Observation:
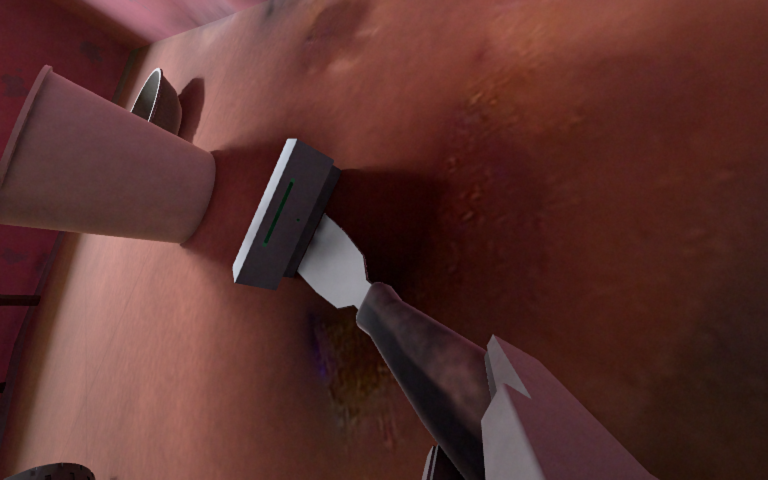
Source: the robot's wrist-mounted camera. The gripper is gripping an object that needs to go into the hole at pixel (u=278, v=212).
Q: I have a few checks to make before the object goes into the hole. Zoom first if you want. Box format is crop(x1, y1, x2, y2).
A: crop(250, 170, 550, 470)
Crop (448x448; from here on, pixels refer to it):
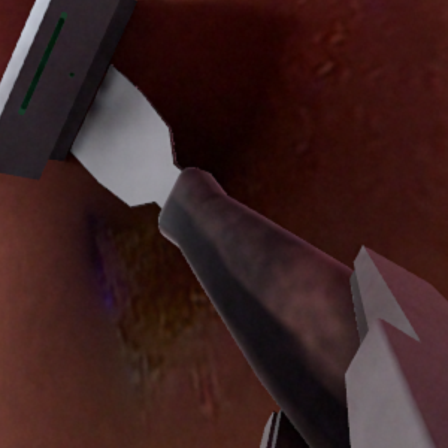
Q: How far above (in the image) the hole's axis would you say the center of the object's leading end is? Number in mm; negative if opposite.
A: -20.9
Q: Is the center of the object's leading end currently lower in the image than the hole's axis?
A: Yes
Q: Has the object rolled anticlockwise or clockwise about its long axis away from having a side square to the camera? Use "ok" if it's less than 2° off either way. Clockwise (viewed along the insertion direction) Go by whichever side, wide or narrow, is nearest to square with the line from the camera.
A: Anticlockwise
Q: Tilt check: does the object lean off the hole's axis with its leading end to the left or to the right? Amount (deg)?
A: Left, 1°
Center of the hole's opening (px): [42, 64]
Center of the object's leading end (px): [91, 108]
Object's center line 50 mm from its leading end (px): [130, 147]
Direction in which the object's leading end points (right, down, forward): [-0.54, -0.31, 0.78]
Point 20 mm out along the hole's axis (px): [51, 73]
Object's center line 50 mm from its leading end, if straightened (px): [127, 146]
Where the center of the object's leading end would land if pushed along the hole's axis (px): [80, 96]
